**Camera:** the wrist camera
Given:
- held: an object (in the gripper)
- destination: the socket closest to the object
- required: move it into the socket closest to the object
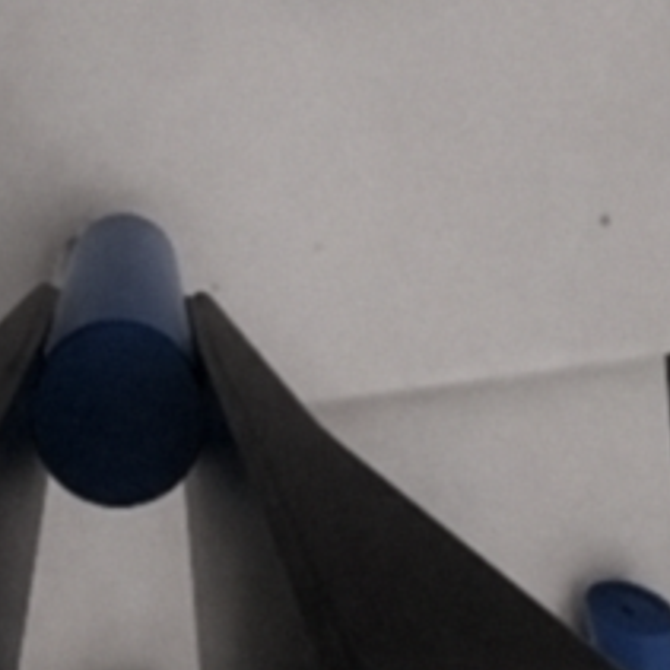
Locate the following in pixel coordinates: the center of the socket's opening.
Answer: (104, 277)
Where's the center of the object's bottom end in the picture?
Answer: (123, 267)
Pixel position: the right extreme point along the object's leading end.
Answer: (177, 268)
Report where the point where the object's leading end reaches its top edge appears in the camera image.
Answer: (123, 212)
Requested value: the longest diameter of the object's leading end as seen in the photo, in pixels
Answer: 111
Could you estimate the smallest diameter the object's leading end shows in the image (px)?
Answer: 107
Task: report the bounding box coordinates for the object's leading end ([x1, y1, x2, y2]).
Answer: [70, 212, 177, 323]
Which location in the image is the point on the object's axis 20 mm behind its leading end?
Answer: (122, 309)
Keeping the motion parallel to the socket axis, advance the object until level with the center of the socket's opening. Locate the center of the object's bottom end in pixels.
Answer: (106, 248)
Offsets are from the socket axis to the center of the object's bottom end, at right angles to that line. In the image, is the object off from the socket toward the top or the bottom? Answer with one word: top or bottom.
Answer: top
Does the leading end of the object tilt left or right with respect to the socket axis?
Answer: Right
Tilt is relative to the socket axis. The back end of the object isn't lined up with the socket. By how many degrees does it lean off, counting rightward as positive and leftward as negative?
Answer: -15°
